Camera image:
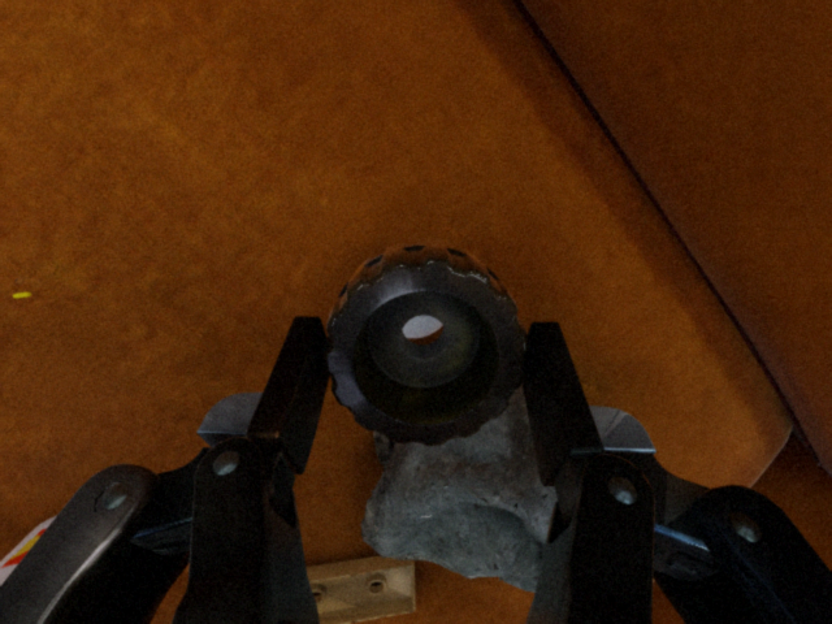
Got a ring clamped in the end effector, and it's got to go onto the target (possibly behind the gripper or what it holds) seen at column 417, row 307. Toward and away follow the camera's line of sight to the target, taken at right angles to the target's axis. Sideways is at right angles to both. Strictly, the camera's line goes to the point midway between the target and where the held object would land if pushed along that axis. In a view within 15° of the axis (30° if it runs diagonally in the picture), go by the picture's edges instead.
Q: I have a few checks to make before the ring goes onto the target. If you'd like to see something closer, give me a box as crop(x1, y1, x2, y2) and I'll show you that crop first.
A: crop(280, 190, 570, 480)
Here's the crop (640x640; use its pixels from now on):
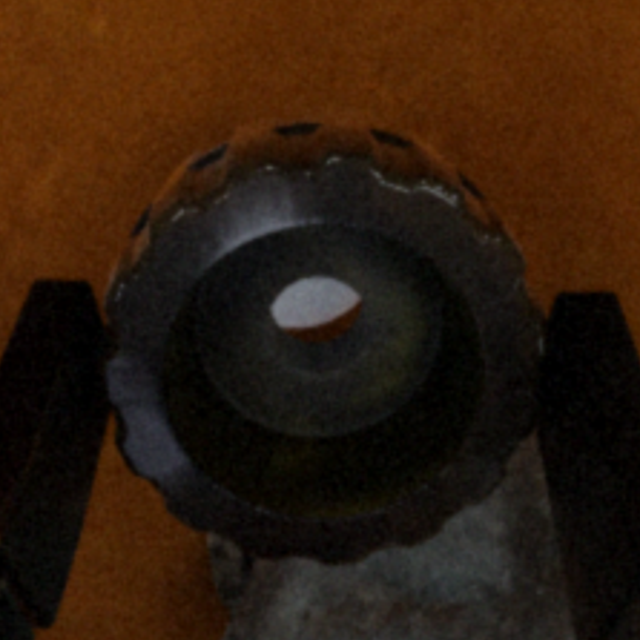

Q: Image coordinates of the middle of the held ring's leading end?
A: [315, 297]

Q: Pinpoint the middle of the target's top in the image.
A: [305, 260]

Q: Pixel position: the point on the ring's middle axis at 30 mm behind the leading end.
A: [323, 376]

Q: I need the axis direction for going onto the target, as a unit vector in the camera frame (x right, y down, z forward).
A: [-0.12, -0.29, 0.95]

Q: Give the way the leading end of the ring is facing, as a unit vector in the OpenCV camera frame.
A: [-0.01, -0.30, 0.95]

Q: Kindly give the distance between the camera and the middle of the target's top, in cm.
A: 13.2 cm

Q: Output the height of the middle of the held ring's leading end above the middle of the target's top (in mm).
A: 8.7 mm

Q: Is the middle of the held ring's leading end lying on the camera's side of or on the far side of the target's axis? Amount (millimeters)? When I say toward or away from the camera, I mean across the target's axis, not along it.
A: Far side, 3.9 mm

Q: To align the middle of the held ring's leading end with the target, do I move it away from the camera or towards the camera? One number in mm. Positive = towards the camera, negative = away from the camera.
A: +3.9

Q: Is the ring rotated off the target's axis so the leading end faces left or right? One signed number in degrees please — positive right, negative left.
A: +6

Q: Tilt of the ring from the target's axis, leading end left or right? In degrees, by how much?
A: Right, 6°
